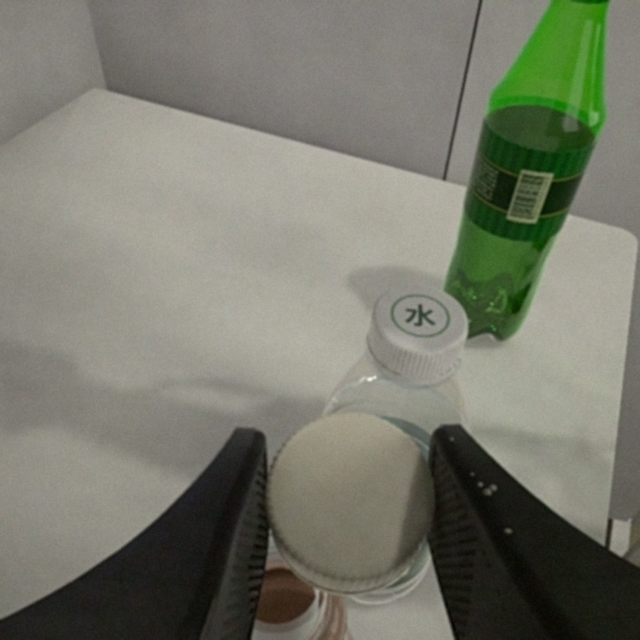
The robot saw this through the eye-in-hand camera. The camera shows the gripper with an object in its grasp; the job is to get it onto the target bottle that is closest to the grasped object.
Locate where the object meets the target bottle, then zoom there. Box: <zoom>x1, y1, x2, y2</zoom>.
<zoom>150, 260, 530, 640</zoom>
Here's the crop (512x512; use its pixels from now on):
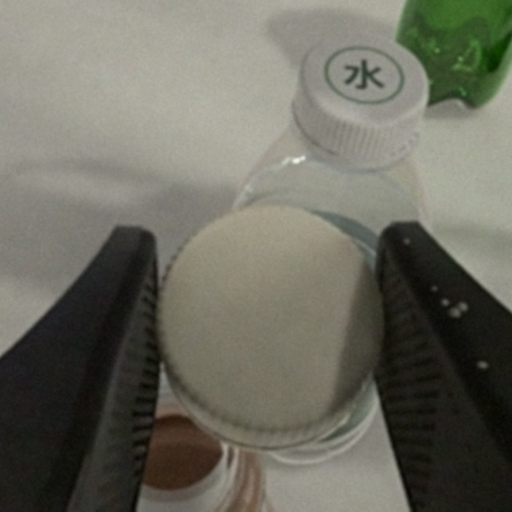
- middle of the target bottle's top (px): (171, 428)
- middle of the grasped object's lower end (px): (266, 339)
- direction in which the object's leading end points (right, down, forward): [0.01, 0.54, 0.84]
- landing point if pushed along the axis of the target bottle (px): (253, 431)
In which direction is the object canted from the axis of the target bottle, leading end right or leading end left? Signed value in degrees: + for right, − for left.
2
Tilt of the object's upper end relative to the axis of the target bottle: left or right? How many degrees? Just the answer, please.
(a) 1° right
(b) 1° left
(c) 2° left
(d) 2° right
c
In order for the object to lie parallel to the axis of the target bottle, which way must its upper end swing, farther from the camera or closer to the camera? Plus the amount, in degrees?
12° farther
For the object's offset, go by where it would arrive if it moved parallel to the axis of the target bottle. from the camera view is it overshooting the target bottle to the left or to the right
to the right
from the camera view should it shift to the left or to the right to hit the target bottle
to the left
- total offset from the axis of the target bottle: 15.0 mm
